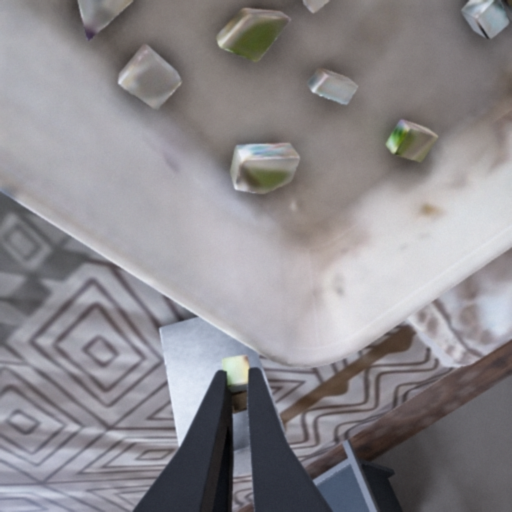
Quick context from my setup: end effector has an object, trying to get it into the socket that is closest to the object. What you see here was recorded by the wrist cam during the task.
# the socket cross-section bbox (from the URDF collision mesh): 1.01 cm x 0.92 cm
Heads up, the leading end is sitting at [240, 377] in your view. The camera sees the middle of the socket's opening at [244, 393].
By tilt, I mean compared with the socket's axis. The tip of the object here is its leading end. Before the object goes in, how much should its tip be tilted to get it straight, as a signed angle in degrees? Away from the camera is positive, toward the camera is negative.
-24°
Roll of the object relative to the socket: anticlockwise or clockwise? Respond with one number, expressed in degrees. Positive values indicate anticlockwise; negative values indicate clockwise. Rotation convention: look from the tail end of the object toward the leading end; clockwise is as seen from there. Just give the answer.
-8
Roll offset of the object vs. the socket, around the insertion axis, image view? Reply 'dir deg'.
cw 8
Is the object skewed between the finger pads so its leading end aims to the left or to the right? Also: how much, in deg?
1 deg right
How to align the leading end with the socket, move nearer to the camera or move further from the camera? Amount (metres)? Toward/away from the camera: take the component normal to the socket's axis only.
0.0028 m further
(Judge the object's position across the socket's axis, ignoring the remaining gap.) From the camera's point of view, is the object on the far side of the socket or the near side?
The near side
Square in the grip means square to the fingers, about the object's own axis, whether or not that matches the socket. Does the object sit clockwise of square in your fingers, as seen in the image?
No
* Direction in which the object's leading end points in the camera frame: [0.07, 0.39, 0.92]
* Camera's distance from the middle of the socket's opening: 16.0 cm
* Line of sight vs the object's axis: 10 deg
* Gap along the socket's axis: 0.0138 m
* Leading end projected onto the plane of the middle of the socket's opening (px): [245, 401]
